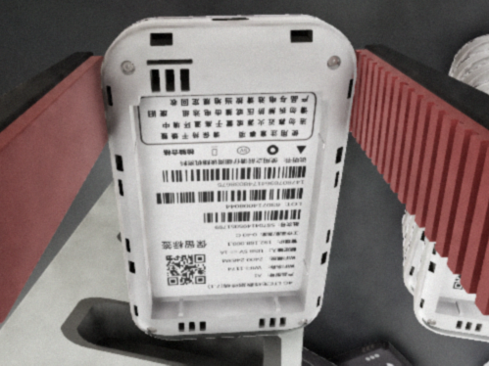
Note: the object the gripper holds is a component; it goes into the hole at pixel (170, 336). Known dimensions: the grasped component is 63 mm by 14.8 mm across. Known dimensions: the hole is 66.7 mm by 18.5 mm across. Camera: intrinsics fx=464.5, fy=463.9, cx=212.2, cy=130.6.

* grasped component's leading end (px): (226, 327)
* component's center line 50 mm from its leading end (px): (227, 214)
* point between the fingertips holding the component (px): (228, 88)
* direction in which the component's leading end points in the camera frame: [0.01, 0.88, 0.48]
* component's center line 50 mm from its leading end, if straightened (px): (228, 212)
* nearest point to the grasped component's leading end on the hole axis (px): (169, 330)
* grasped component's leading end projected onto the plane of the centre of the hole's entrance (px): (225, 332)

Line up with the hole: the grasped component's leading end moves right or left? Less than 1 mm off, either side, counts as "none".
left

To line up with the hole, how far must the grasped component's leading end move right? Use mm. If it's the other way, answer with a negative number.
-19.6

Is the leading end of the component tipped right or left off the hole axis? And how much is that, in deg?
right, 0.6°

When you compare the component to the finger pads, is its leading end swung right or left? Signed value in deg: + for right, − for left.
-1.2

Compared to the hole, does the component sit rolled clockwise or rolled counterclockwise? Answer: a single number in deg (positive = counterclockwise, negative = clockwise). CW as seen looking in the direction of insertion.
16.0

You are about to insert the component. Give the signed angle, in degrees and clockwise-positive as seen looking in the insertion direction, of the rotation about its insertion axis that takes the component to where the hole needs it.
+16.0°

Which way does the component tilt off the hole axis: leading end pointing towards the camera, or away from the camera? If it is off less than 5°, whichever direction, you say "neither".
neither
